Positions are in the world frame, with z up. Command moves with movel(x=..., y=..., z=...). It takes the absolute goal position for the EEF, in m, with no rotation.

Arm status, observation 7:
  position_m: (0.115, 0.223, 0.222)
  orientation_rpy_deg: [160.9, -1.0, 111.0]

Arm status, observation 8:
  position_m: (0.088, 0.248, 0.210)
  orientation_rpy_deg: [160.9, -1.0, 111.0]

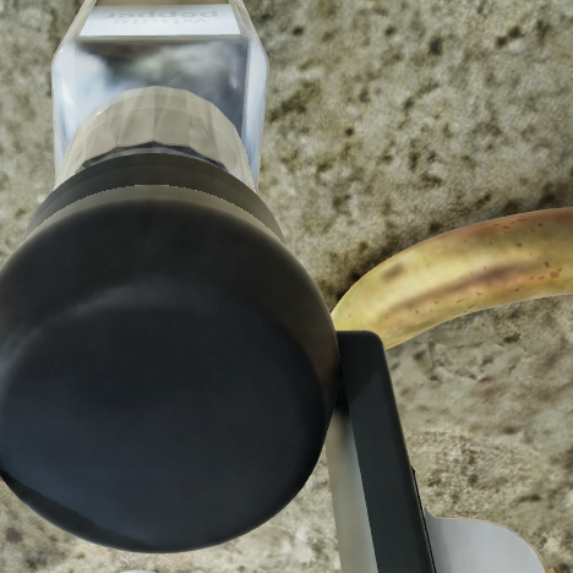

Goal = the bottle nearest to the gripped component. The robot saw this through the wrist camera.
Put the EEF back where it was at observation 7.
movel(x=0.115, y=0.223, z=0.222)
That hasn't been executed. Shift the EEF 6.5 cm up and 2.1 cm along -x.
movel(x=0.067, y=0.248, z=0.275)
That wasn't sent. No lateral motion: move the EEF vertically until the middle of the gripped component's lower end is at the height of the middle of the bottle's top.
movel(x=0.088, y=0.248, z=0.192)
